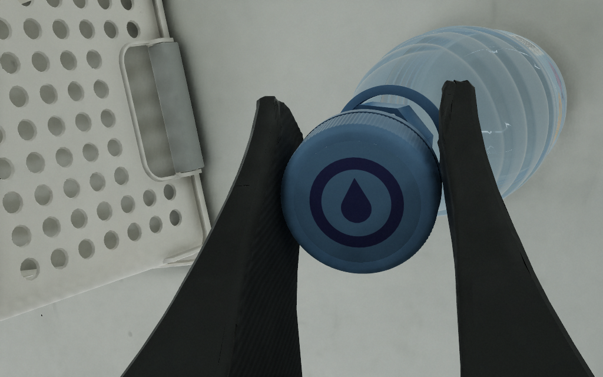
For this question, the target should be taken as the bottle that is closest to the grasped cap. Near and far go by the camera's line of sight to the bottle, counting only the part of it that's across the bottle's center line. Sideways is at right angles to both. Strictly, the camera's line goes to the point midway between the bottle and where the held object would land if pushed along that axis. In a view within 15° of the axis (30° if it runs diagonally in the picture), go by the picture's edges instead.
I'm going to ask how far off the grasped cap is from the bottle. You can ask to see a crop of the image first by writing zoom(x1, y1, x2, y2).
zoom(190, 0, 520, 330)
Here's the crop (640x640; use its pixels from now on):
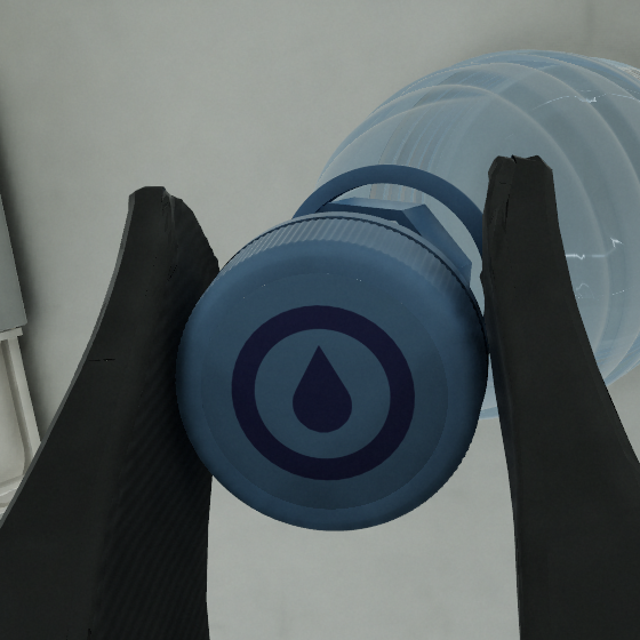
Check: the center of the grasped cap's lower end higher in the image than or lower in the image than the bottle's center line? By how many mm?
Lower, 5.2 mm
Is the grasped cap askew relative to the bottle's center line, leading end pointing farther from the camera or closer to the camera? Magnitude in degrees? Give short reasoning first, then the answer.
Leading end at [340, 354]
10 mm back along its center line: [326, 383]
If it were straight, that would be at [305, 372]
The difference has a component of 13.1 px closer to the camera
At about 9.04 px/mm, that's 13.1 / 9.04 = 1.4 mm
Its rear end leans asin(1.4 / 10) = 8° that way, so its leading end points farther from the camera
Answer: Farther, 8°
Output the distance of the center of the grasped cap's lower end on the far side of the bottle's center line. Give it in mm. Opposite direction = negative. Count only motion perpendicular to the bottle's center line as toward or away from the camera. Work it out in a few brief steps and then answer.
Leading end at [340, 354], bottle at [356, 298]
Gap along the axis ≈ 25.8 mm
Pushed straight on, it lands at [413, 316]
Its miss has a component of 44.1 px closer to the camera
Scale that way ≈ 7.47 px/mm
Offset = 44.1 / 7.47 = 5.9 mm
Answer: -5.9
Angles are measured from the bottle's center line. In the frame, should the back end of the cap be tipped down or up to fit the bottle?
up
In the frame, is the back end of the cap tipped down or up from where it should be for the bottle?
down
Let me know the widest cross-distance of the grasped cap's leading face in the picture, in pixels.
292 px
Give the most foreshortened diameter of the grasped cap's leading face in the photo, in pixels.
274 px
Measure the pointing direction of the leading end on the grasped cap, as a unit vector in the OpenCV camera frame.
[0.23, -0.30, 0.92]
